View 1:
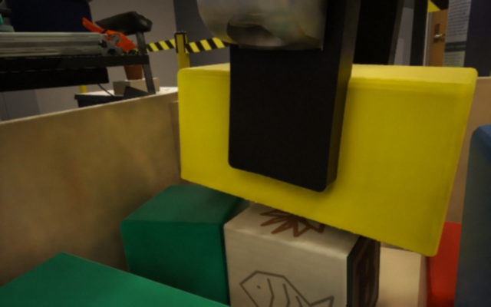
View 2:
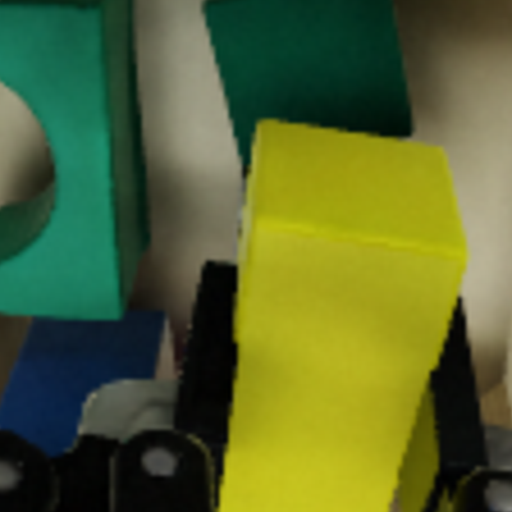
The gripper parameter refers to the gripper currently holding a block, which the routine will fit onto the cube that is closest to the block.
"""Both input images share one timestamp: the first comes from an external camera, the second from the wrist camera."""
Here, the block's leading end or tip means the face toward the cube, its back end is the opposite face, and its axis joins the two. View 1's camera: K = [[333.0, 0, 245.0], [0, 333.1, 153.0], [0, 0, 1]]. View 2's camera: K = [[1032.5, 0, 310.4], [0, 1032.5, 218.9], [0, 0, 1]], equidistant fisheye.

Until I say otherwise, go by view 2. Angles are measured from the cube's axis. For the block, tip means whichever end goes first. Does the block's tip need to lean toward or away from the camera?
It needs to lean away from the camera.
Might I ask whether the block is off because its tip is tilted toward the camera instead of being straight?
Yes
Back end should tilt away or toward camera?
toward
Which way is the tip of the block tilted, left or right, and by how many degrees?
Right, 1.6 degrees
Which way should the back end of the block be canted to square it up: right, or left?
It should be canted right.
